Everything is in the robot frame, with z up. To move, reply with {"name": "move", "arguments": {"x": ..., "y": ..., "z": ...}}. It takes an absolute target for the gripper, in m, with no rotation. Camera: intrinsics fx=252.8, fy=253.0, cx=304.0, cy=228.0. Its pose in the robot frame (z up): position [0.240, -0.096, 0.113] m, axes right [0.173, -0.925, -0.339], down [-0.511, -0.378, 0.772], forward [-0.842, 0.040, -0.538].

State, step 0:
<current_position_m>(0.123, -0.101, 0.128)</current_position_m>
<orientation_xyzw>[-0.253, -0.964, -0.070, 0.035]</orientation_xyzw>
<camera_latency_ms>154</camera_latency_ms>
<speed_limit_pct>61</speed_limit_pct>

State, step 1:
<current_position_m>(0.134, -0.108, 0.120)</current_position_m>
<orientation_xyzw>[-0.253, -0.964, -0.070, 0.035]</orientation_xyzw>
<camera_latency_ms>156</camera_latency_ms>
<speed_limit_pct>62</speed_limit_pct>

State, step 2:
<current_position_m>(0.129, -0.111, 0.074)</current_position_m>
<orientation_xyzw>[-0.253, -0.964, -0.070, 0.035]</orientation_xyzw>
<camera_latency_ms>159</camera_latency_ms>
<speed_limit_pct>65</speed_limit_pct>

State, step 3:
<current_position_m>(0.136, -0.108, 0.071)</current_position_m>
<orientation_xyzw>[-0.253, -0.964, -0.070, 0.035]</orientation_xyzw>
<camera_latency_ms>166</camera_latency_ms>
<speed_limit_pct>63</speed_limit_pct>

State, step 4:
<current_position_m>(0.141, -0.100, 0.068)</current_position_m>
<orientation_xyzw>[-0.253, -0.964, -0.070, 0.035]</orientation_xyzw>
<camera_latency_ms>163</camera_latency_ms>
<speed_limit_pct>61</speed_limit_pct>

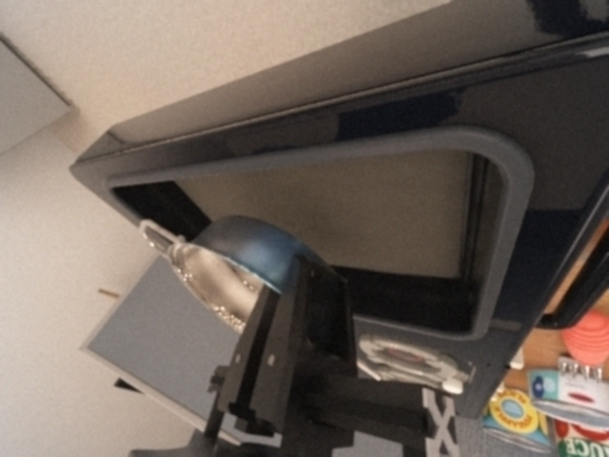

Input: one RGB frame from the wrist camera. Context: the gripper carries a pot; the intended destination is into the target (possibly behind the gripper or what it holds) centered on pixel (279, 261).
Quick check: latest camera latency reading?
163 ms

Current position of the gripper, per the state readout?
(0.141, -0.100, 0.068)
